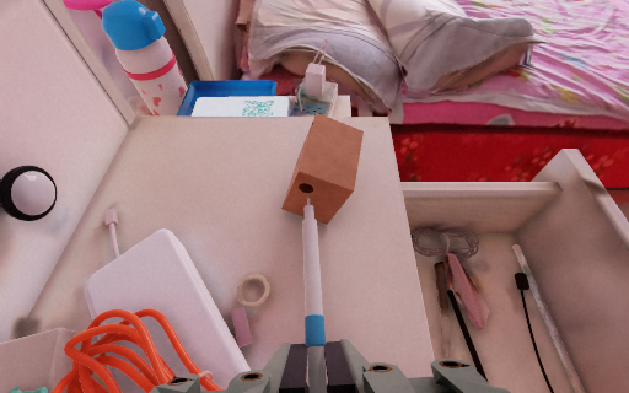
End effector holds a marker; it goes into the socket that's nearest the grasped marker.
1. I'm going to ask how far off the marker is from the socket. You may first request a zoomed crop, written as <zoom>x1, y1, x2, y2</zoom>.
<zoom>230, 140, 360, 270</zoom>
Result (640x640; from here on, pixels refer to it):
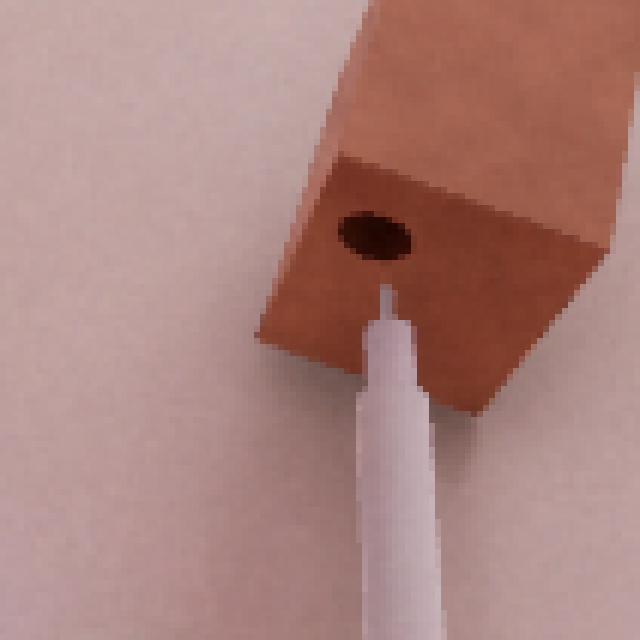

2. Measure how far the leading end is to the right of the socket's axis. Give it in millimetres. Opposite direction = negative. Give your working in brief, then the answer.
Leading end at (386, 286), socket at (375, 237)
Gap along the axis ≈ 9.5 mm
Pushed straight in, it lands at (402, 225)
Its miss has a component of 23.0 px to the right
Scale that way ≈ 7.93 px/mm
Offset = 23.0 / 7.93 = 2.9 mm
Answer: 2.9

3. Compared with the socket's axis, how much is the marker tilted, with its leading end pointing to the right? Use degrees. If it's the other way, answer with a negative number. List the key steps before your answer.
Leading end at (386, 286)
30 mm back along its center line: (397, 514)
If it were straight, that would be at (327, 507)
The difference has a component of 69.6 px to the right
At about 9.11 px/mm, that's 69.6 / 9.11 = 7.6 mm
Its tail end leans asin(7.6 / 30) = 15° that way, so its leading end points to the left
Answer: -15

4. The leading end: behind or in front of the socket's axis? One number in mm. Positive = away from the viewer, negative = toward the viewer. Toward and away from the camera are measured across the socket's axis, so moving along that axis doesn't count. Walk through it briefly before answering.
Leading end at (386, 286), socket at (375, 237)
Gap along the axis ≈ 9.5 mm
Pushed straight in, it lands at (402, 225)
Its miss has a component of 19.0 px toward the viewer
Scale that way ≈ 4.61 px/mm
Offset = 19.0 / 4.61 = 4.1 mm
Answer: -4.1

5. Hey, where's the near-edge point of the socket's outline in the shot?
(381, 215)

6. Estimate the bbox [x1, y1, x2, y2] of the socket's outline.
[338, 213, 412, 260]

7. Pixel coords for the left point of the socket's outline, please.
(338, 227)

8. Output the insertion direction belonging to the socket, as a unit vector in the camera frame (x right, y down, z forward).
[0.20, -0.80, 0.56]

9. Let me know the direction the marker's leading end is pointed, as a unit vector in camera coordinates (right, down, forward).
[-0.05, -0.83, 0.55]

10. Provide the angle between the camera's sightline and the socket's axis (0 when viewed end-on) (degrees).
55

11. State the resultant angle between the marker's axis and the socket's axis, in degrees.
15
